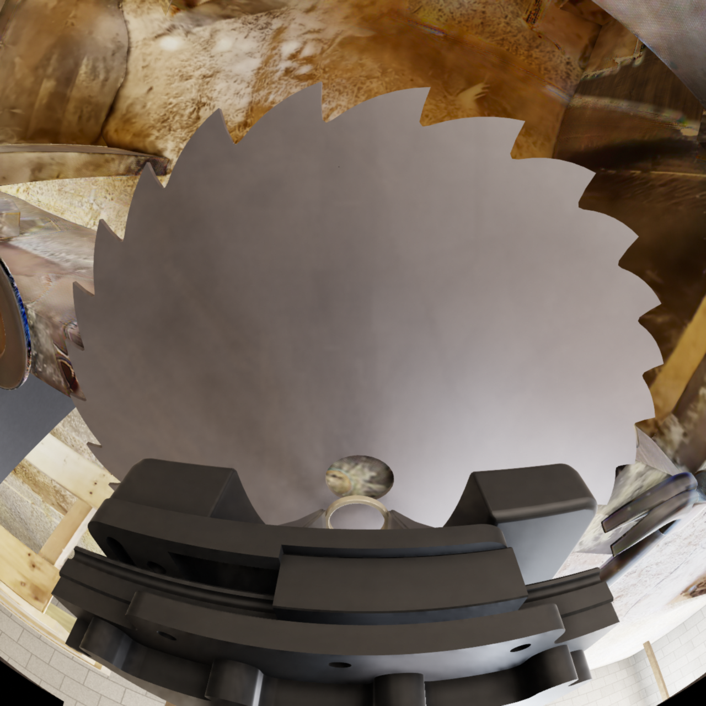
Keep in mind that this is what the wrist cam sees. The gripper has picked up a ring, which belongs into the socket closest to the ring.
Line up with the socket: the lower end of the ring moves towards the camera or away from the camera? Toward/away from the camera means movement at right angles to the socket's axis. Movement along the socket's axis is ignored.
Towards

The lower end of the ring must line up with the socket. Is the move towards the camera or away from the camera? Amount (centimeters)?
1.98 cm towards

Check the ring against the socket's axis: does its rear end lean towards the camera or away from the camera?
Towards

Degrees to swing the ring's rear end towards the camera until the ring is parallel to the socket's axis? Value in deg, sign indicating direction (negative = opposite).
-9

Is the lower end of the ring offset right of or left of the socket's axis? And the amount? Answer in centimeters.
0.05 cm left
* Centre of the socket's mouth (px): (359, 480)
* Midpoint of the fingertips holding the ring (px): (355, 517)
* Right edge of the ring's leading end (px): (389, 519)
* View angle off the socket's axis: 46°
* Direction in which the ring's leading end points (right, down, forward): [0.02, -0.27, 0.96]
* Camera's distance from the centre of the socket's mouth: 15.9 cm
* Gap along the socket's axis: 0.71 cm
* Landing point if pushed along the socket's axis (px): (357, 508)
